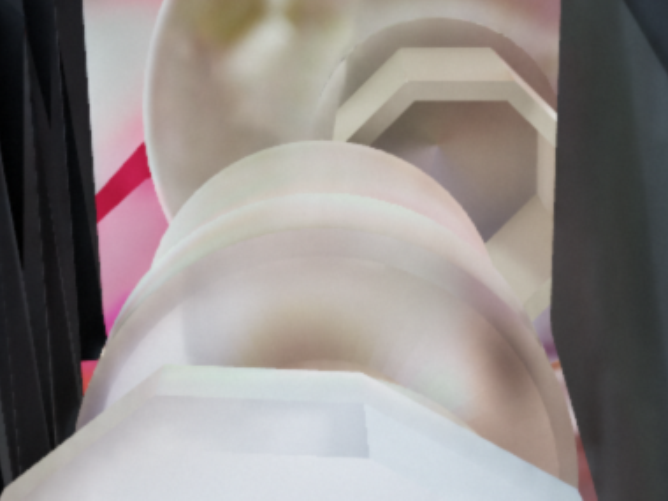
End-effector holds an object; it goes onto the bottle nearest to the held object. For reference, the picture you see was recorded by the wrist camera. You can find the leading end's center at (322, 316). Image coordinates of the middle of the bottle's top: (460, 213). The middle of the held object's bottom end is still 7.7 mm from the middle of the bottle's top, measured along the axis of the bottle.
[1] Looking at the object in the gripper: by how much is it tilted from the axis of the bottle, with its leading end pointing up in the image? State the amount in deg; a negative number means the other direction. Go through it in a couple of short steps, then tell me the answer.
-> Leading end at (322, 316)
20 mm back along its center line: (313, 429)
If it were straight, that would be at (309, 430)
The difference has a component of 1.4 px up in the image
At about 18.58 px/mm, that's 1.4 / 18.58 = 0.1 mm
Its tail end leans asin(0.1 / 20) = 0° that way
Answer: 0

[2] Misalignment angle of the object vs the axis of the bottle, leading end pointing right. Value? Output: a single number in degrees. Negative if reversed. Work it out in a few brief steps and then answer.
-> Leading end at (322, 316)
20 mm back along its center line: (313, 429)
If it were straight, that would be at (309, 430)
The difference has a component of 3.8 px right
At about 19.06 px/mm, that's 3.8 / 19.06 = 0.2 mm
Its tail end leans asin(0.2 / 20) = 1° that way, so its leading end points left
Answer: -1

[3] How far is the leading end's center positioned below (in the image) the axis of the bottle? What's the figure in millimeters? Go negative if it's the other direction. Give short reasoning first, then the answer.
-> Leading end at (322, 316), bottle at (460, 213)
Gap along the axis ≈ 7.7 mm
Pushed straight on, it lands at (325, 284)
Its miss has a component of 72.1 px down in the image
Scale that way ≈ 13.75 px/mm
Offset = 72.1 / 13.75 = 5.2 mm
Answer: 5.2

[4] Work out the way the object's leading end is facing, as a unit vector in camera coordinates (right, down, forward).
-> [0.01, -0.07, 1.00]
